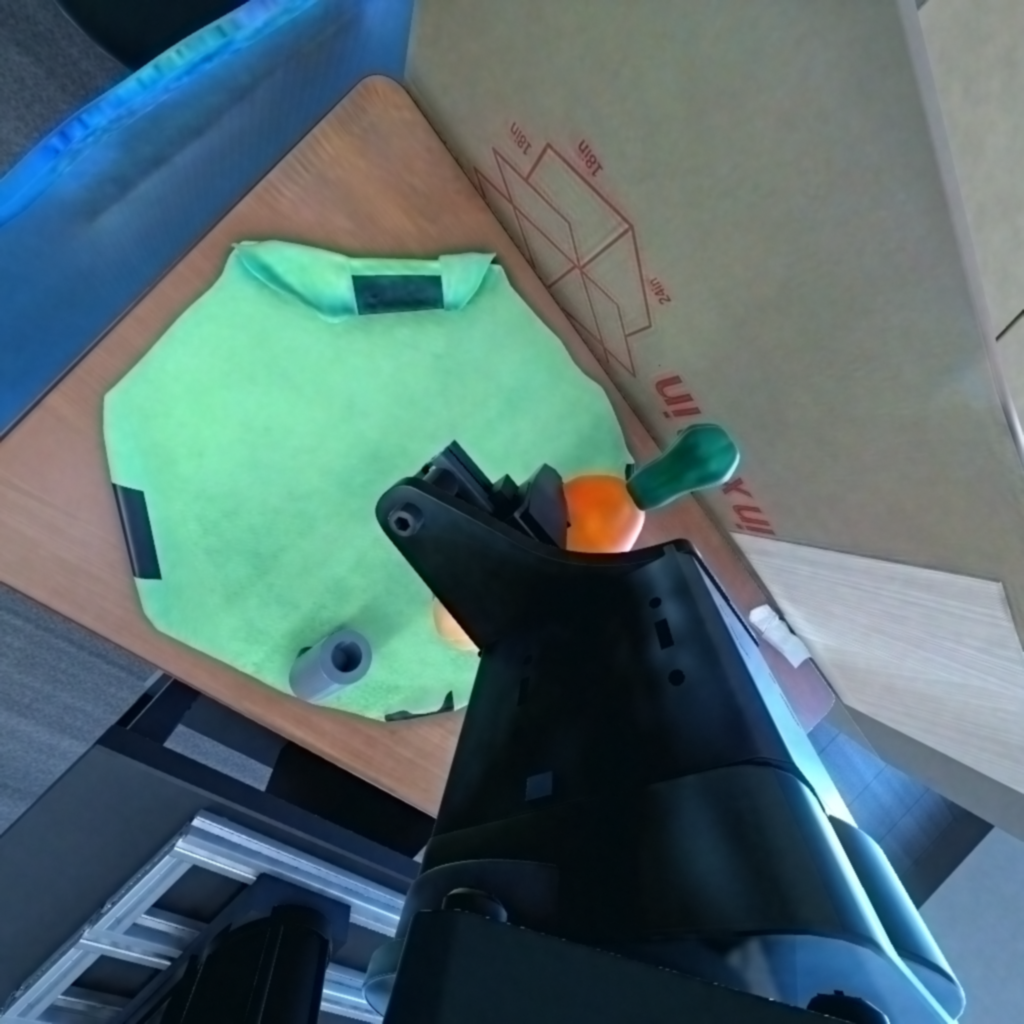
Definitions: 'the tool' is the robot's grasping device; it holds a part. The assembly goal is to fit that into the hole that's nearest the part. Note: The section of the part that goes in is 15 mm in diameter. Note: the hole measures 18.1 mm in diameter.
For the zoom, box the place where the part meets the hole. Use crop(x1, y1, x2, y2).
crop(260, 510, 470, 720)
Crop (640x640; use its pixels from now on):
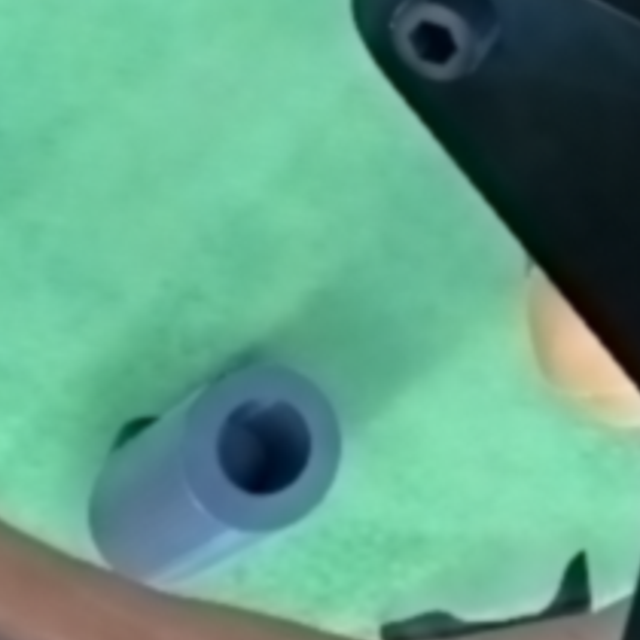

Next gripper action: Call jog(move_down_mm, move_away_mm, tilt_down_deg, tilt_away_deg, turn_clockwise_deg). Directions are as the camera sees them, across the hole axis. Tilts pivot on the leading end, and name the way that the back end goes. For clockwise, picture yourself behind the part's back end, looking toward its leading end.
jog(-1.4, 5.9, 0, -1, 0)
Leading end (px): (556, 280)
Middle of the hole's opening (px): (265, 444)
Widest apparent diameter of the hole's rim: 99 px
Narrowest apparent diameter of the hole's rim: 93 px
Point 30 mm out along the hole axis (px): (345, 396)
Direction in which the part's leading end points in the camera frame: [-0.71, 0.49, 0.51]
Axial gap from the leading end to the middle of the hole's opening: 96.8 mm
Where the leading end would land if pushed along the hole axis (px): (241, 468)
